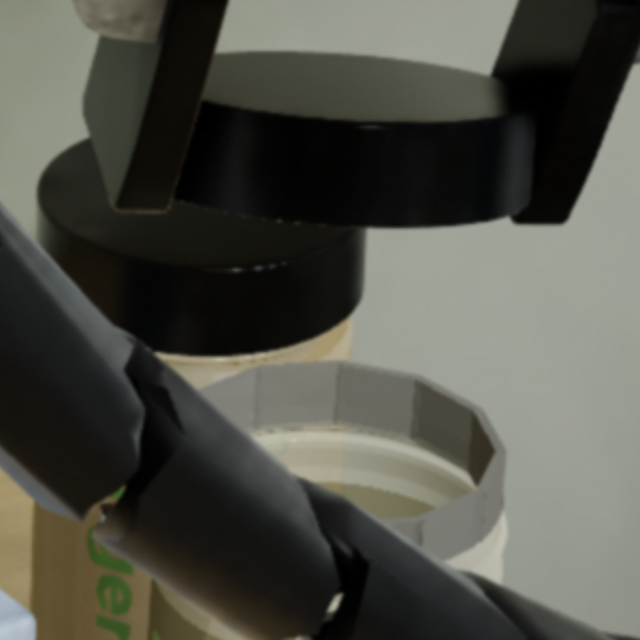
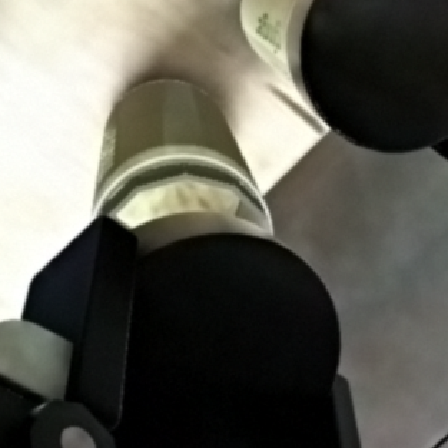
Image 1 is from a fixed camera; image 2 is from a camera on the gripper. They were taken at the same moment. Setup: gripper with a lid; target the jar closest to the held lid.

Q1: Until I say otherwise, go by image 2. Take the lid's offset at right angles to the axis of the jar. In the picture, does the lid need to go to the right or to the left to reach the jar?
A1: It needs to go to the right.

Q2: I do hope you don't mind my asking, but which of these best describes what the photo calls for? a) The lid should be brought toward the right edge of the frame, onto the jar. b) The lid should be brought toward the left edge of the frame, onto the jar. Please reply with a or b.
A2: a

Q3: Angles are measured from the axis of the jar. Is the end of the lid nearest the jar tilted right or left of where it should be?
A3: left

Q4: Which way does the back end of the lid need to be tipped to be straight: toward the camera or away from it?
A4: The back end needs to be tipped away from the camera.

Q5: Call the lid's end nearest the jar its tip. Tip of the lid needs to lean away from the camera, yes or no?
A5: No

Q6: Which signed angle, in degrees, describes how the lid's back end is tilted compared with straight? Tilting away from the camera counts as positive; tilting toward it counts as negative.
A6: -5.1°

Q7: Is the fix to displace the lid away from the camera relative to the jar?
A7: Yes

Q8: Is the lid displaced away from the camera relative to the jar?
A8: No
